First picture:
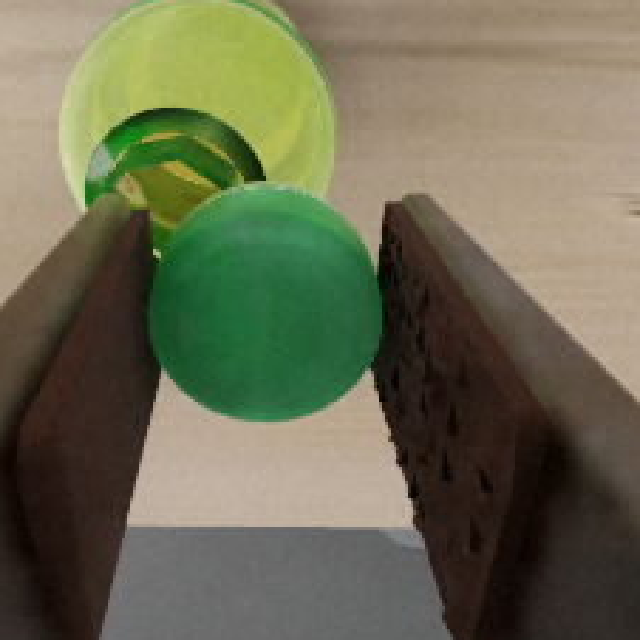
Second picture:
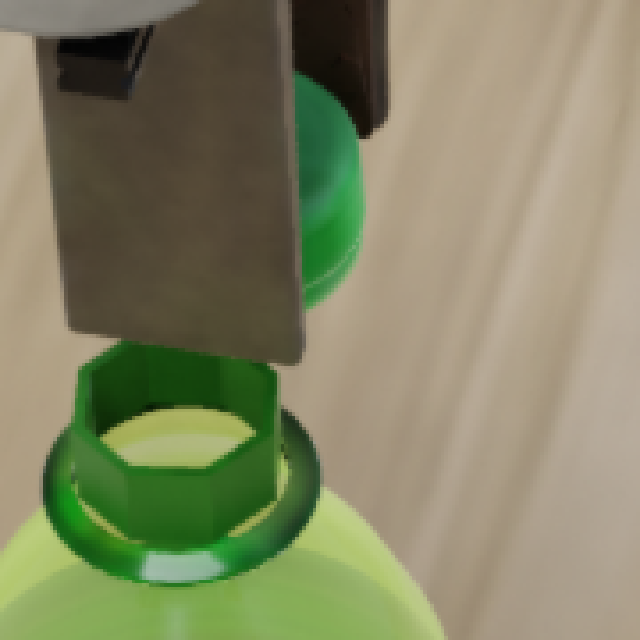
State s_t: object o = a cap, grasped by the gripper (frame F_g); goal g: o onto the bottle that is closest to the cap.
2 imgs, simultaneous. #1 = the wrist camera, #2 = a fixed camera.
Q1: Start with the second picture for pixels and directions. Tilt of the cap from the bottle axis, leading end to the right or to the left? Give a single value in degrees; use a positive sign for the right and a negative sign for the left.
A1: +1
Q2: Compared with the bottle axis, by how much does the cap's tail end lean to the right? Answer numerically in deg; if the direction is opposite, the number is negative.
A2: -1
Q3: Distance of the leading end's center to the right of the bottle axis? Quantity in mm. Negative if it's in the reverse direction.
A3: +8
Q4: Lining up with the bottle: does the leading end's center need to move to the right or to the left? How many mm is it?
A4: 8 mm left
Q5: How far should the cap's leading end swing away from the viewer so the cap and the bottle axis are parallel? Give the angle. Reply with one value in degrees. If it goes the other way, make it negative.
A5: +1
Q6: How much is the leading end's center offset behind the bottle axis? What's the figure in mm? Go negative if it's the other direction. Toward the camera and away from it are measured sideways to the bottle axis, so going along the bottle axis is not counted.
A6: +14
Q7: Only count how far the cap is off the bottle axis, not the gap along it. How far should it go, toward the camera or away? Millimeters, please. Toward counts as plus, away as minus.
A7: +14 mm
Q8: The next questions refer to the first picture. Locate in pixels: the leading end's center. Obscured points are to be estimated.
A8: (265, 281)
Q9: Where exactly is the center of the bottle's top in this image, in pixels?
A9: (167, 228)
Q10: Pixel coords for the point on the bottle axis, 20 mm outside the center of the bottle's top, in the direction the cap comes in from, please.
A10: (147, 281)
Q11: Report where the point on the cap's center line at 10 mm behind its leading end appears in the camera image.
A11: (265, 312)
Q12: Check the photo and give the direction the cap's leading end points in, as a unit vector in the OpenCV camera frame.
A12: [-0.01, -0.44, 0.90]
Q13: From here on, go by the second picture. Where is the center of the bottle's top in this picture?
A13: (175, 400)
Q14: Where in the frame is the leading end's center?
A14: (236, 238)
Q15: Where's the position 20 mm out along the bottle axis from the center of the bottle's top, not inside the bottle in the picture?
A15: (167, 279)
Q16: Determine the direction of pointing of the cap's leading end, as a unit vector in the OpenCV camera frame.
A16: [-0.03, 0.70, 0.72]
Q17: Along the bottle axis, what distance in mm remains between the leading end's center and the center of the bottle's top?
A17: 12 mm
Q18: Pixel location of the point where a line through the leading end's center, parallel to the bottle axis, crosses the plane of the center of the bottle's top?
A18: (240, 311)
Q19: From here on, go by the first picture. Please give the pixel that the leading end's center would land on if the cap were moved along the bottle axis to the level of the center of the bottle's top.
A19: (265, 250)
